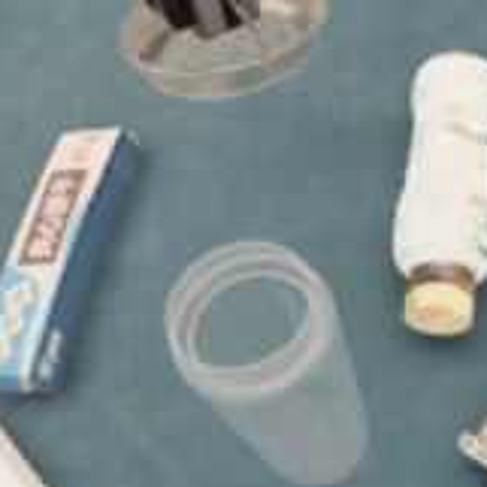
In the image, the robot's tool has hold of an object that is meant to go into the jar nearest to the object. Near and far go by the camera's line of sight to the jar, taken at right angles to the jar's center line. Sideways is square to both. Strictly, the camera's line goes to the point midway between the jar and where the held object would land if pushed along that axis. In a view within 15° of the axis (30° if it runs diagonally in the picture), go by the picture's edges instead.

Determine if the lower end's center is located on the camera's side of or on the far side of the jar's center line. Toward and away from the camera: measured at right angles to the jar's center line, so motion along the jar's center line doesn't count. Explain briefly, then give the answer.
Lower end at [230, 52], jar at [237, 303]
Gap along the axis ≈ 97.7 mm
Pushed straight in, it lands at [293, 227]
Its miss has a component of 48.0 px away from the camera
Scale that way ≈ 2.08 px/mm
Offset = 48.0 / 2.08 = 23.1 mm
Answer: far side
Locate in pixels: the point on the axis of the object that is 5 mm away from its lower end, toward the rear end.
[228, 39]
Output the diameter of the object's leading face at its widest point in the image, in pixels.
166
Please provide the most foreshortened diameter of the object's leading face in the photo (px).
88
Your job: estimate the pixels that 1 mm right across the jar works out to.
2.7
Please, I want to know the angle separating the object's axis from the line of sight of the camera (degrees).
51
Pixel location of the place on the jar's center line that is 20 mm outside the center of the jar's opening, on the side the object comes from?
[223, 279]
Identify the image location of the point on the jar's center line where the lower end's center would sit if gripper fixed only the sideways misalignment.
[142, 148]
